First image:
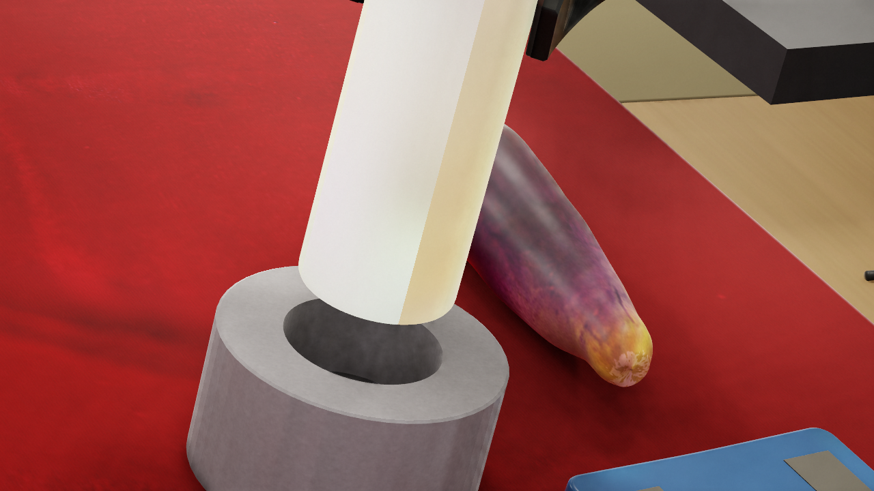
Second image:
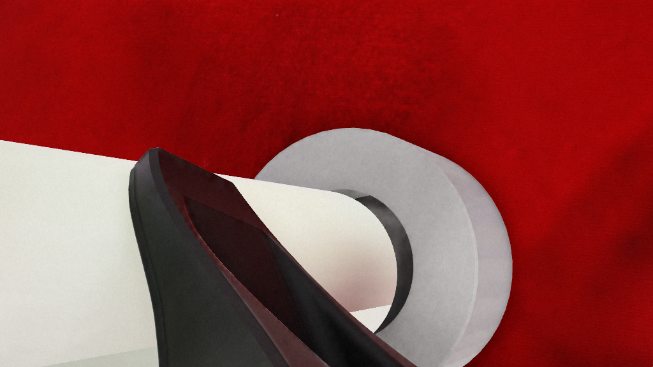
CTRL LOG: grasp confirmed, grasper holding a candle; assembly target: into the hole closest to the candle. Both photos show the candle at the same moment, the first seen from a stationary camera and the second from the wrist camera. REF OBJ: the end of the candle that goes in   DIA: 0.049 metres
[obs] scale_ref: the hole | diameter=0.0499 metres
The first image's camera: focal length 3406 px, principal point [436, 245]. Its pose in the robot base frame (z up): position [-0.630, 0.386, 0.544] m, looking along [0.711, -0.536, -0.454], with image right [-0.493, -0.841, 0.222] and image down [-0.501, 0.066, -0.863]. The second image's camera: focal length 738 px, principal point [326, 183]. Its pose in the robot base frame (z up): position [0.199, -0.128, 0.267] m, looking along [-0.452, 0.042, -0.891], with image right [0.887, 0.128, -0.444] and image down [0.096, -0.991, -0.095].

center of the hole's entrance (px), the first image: [363, 340]
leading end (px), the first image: [376, 284]
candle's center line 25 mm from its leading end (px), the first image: [394, 212]
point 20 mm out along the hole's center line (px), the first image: [377, 283]
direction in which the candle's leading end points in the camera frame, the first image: [-0.23, 0.87, 0.44]
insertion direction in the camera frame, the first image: [-0.22, 0.86, 0.45]
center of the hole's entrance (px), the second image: [340, 264]
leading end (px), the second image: [323, 271]
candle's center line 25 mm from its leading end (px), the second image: [282, 273]
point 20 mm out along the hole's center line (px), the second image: [312, 265]
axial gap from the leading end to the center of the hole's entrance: 17.7 mm
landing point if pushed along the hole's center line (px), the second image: [347, 270]
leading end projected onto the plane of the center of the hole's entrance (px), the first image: [363, 335]

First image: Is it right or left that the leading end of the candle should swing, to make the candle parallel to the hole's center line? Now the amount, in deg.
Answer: 1 degree right

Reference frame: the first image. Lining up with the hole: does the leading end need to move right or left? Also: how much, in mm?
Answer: 0.4 mm right

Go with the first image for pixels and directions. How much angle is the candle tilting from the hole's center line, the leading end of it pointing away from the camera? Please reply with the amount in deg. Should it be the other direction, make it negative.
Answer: -1

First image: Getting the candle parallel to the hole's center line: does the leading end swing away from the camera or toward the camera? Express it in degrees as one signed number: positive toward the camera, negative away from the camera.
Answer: -1
